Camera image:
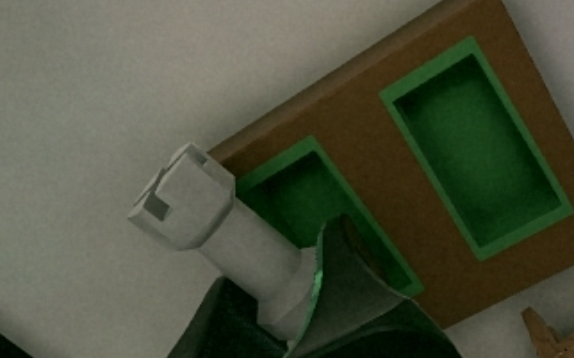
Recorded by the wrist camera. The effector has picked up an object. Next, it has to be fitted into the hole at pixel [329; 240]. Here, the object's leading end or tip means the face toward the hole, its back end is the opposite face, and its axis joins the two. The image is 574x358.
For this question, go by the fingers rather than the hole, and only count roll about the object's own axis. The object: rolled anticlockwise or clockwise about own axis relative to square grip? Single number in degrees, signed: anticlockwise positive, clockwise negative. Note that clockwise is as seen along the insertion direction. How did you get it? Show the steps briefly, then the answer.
Across its leading end, its midline runs from (168, 159) to (313, 276)
Square in the fingers, that would run from (186, 144) to (295, 288)
So it's rolled about 15° anticlockwise
=> 15
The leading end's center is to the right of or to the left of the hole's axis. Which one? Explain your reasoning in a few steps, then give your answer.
Leading end at (244, 220), hole at (329, 240)
Gap along the axis ≈ 12.5 mm
Pushed straight in, it lands at (249, 197)
Its miss has a component of 84.6 px to the left
Scale that way ≈ 3.93 px/mm
Offset = 84.6 / 3.93 = 21.5 mm
=> Left
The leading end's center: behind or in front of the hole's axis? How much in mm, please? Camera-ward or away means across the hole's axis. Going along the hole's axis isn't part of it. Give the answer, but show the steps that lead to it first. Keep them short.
Leading end at (244, 220), hole at (329, 240)
Gap along the axis ≈ 12.5 mm
Pushed straight in, it lands at (249, 197)
Its miss has a component of 33.1 px toward the viewer
Scale that way ≈ 3.48 px/mm
Offset = 33.1 / 3.48 = 9.5 mm
=> 9.5 mm in front
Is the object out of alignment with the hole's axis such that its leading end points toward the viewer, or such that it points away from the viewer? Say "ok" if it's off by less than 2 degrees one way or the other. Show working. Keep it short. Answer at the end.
If it were straight, the object would be seen about 28° from end-on
It's seen about 29° from end-on
Its back end leans 29 - 28 = 1° away from the viewer, so its leading end points toward the viewer
=> ok
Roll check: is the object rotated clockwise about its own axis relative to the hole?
No
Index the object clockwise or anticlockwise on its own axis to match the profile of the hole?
Clockwise
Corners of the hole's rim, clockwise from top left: (240, 194), (317, 147), (413, 283), (340, 321)
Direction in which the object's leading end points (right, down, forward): [0.01, -0.51, 0.86]
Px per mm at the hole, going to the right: 3.9
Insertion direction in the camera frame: [0.02, -0.50, 0.87]
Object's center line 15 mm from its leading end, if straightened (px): (236, 252)
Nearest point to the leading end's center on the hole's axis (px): (329, 265)
